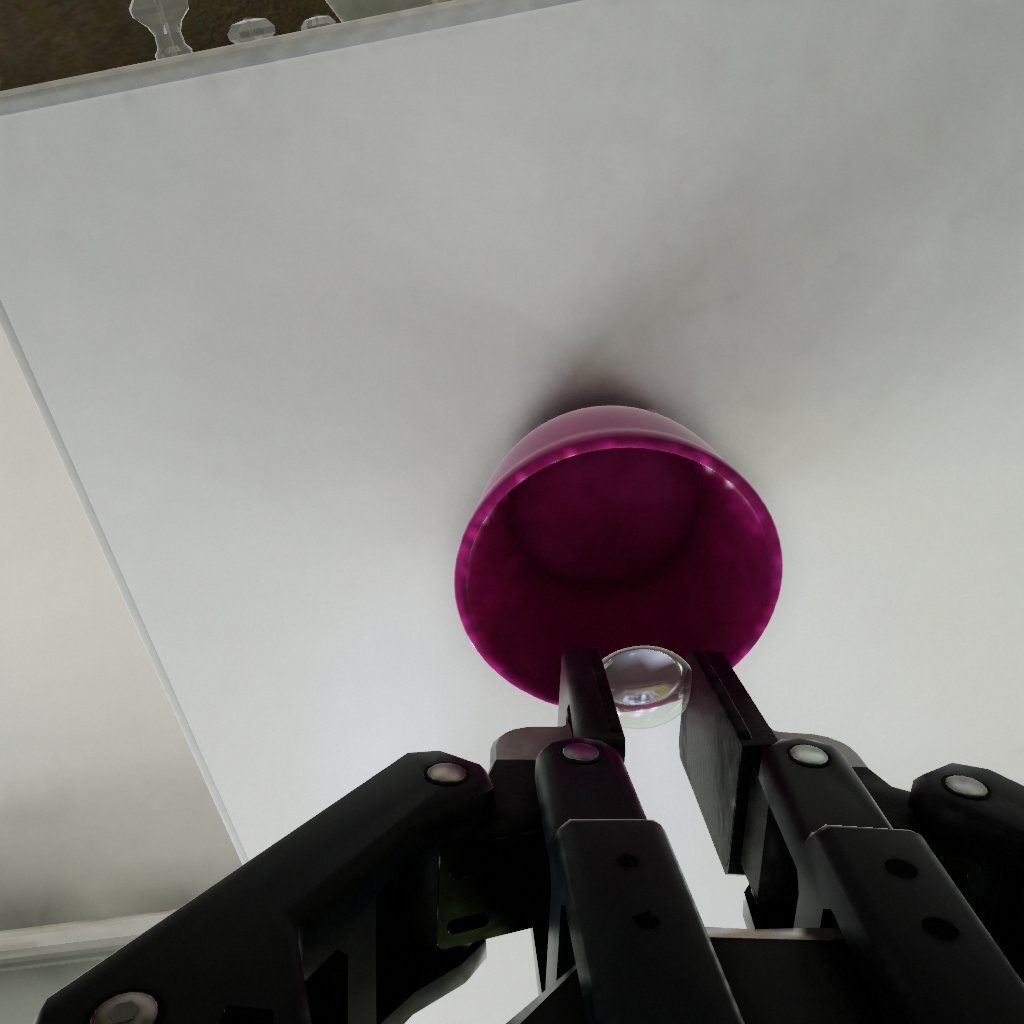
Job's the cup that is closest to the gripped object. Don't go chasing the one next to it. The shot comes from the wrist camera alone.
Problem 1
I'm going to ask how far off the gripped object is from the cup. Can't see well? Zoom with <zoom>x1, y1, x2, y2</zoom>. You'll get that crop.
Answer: <zoom>200, 360, 810, 970</zoom>
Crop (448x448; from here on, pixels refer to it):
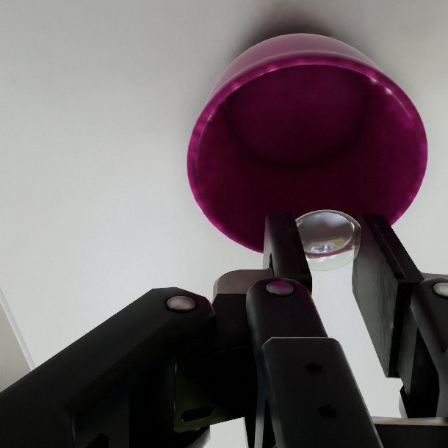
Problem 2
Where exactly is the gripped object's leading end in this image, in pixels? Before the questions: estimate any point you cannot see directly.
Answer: (322, 232)
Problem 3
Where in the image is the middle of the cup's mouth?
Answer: (306, 167)
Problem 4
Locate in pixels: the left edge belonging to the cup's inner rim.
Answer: (197, 186)
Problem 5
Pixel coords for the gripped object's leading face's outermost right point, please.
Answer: (360, 226)
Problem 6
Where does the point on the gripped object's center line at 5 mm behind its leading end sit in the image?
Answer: (324, 247)
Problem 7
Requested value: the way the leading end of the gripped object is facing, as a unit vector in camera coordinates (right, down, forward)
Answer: [-0.01, -0.60, 0.80]
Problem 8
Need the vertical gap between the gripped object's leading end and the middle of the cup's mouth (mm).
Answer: 4.2 mm
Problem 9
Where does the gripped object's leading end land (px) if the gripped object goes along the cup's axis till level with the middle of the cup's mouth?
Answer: (320, 222)
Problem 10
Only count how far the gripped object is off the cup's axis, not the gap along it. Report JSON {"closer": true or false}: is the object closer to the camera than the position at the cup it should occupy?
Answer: {"closer": false}
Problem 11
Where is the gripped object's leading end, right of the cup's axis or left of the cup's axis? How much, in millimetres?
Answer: right, 0.7 mm
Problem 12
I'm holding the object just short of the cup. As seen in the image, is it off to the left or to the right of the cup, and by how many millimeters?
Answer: To the right, 0.7 mm
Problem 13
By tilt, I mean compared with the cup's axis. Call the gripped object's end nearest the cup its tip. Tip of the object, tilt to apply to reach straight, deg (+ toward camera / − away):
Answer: -8°
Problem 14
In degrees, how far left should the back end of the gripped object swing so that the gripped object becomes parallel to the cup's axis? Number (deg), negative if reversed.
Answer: -2
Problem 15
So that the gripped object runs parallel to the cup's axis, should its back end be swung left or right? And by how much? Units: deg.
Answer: right, 2 degrees
